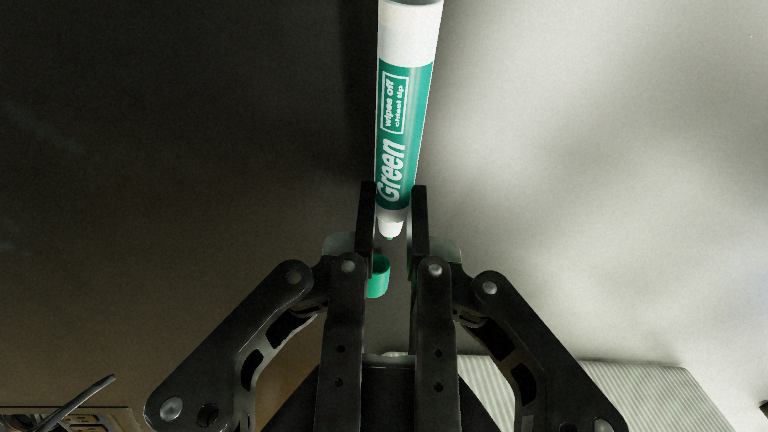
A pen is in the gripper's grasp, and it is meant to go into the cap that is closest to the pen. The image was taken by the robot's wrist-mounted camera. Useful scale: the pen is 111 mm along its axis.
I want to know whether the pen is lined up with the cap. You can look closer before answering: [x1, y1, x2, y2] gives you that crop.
[300, 120, 470, 290]
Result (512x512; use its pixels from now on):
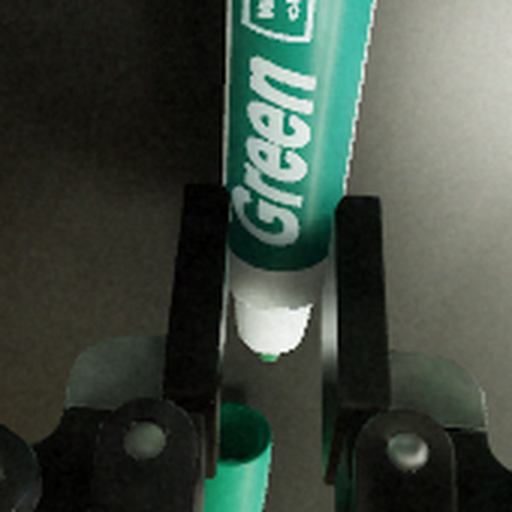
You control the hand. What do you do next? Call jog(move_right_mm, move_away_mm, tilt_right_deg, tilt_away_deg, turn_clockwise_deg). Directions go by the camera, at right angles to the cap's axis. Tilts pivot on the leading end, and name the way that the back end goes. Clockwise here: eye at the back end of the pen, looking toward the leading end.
jog(-5.6, 3.2, 1, 4, 0)
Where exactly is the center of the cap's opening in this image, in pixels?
(229, 432)
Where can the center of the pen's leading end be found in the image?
(268, 355)
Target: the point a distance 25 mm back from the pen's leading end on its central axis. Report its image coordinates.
(277, 255)
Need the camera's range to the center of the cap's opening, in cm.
20.5 cm
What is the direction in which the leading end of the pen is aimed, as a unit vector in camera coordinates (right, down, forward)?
[-0.05, 0.67, 0.74]
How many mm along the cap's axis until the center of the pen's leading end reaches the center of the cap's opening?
26.7 mm
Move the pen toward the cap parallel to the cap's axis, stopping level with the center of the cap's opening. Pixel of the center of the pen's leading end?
(257, 448)
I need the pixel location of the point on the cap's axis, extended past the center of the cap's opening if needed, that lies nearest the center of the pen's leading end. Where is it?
(237, 338)
